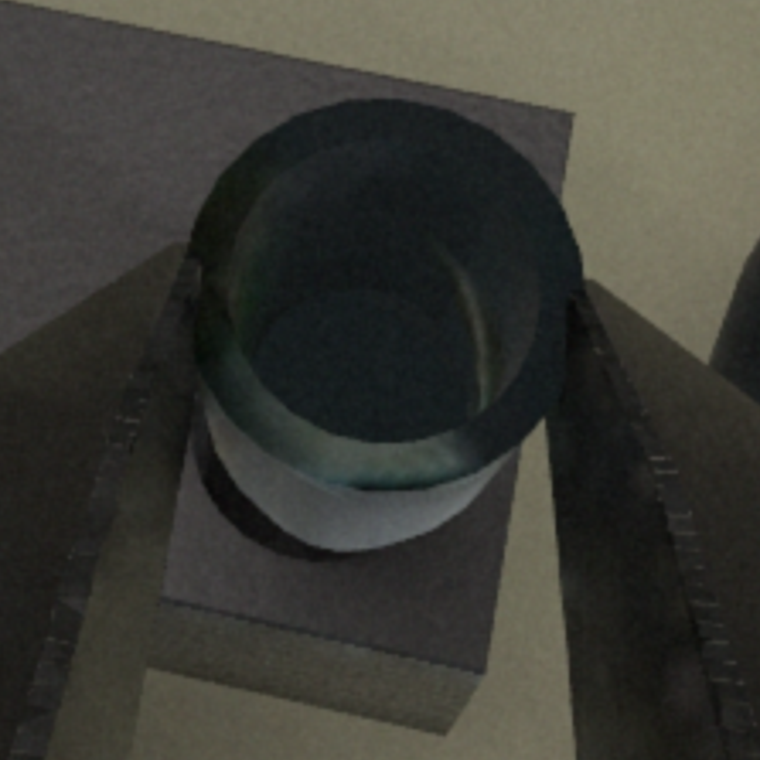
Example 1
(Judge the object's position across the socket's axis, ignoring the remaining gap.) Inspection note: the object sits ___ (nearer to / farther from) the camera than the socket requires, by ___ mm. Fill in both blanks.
Nearer to, 3 mm

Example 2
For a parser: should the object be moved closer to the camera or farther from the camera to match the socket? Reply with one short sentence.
It should be moved farther from the camera.

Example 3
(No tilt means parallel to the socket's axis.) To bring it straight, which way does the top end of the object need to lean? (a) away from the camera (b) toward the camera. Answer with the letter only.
a

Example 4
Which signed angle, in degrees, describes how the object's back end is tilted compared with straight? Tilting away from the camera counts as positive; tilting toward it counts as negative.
-7.1°

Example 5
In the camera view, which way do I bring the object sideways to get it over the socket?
To the left

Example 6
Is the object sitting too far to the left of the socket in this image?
No

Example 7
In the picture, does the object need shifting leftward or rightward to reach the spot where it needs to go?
It needs shifting leftward.
